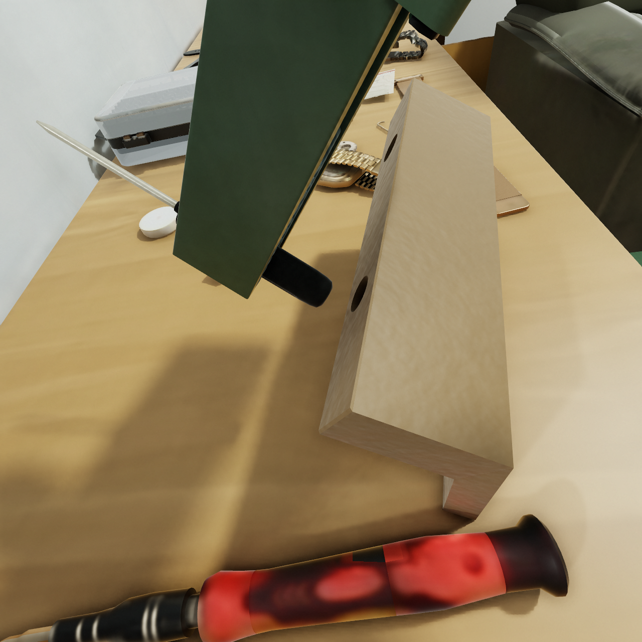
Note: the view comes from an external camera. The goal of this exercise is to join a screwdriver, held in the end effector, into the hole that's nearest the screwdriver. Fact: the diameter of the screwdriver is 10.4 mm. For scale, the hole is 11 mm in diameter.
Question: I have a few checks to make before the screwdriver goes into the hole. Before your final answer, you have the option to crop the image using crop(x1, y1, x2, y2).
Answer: crop(190, 210, 380, 400)
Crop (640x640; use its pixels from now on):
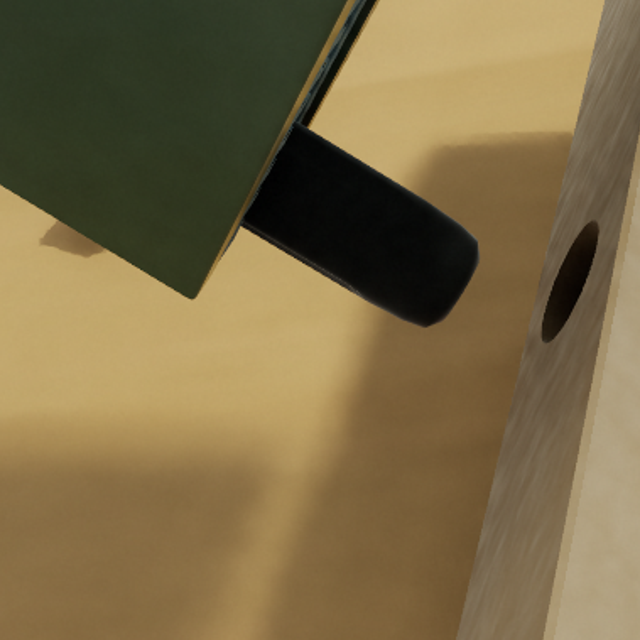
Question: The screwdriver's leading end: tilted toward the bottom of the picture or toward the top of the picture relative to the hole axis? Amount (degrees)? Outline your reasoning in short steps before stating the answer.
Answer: Leading end at [460, 289]
10 mm back along its center line: [364, 231]
If it were straight, that would be at [356, 248]
The difference has a component of 18.3 px toward the top of the picture
At about 11.32 px/mm, that's 18.3 / 11.32 = 1.6 mm
Its back end leans asin(1.6 / 10) = 9° that way, so its leading end points toward the bottom of the picture
Final answer: 9° down
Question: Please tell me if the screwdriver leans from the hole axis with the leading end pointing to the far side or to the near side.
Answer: Near side
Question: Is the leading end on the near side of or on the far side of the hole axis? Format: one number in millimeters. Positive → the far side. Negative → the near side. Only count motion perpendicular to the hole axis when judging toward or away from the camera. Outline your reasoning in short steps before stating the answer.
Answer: Leading end at [460, 289], hole at [569, 281]
Gap along the axis ≈ 7.1 mm
Pushed straight in, it lands at [532, 318]
Its miss has a component of 20.7 px to the far side
Scale that way ≈ 2.41 px/mm
Offset = 20.7 / 2.41 = 8.6 mm
Final answer: 8.6
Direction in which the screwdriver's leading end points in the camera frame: [0.85, 0.51, 0.13]
